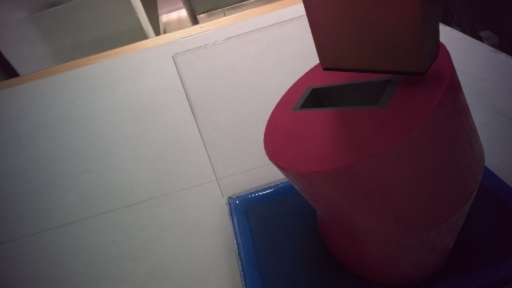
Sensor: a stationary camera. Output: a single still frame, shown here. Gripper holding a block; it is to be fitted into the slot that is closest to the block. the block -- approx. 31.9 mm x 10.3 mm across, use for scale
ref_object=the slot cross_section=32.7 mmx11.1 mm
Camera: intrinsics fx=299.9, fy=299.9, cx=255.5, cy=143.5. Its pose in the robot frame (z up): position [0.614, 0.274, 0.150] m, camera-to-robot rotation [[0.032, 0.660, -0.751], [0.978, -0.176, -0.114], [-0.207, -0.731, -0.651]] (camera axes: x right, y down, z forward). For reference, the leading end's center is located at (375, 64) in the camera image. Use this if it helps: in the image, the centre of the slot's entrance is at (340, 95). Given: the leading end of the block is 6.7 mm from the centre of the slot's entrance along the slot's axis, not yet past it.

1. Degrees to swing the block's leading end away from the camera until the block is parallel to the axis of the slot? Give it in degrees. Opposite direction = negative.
-1.4

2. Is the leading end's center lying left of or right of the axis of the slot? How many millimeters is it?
Right, 14 mm

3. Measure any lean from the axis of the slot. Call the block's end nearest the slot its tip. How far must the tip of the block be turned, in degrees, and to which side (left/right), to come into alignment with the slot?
14.7 degrees, right

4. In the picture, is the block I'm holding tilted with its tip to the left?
Yes

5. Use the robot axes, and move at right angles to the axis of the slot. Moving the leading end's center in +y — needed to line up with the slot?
No

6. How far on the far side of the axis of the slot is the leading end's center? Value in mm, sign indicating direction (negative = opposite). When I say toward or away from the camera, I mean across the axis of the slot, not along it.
-5

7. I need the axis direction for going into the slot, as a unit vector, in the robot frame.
[0.07, 0.41, -0.91]

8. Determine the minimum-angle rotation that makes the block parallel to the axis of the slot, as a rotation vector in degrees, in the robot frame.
[15, -2, 0]
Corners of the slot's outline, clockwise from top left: (312, 88), (392, 78), (377, 105), (298, 108)
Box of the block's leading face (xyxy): [321, 54, 440, 77]
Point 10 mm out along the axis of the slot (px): (326, 73)
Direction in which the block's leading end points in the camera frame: [0.37, 0.72, 0.58]
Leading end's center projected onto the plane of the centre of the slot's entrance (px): (383, 80)
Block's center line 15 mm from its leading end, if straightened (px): (353, 22)
